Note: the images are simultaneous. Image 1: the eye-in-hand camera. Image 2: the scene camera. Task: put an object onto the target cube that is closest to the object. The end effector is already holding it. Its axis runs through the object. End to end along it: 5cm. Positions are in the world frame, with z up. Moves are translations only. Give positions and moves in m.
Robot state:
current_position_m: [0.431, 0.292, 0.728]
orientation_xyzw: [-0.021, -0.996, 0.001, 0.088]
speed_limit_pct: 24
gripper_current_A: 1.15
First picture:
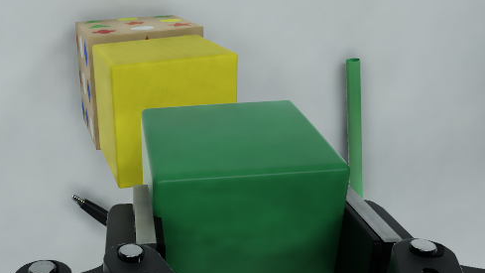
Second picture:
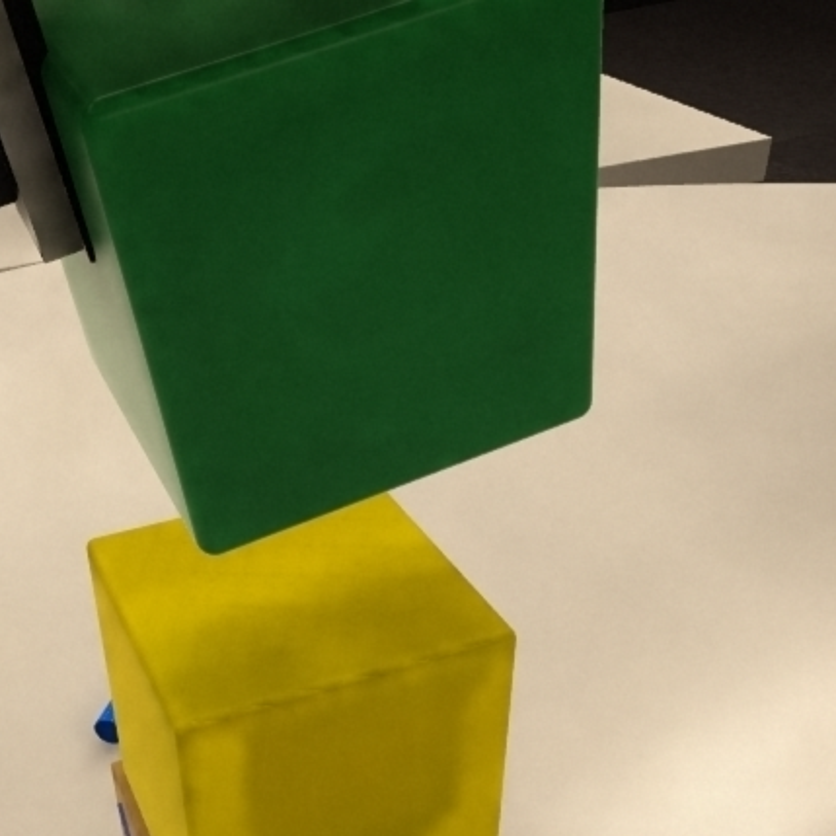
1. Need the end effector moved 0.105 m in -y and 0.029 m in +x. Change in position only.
[0.029, -0.105, 0.000]
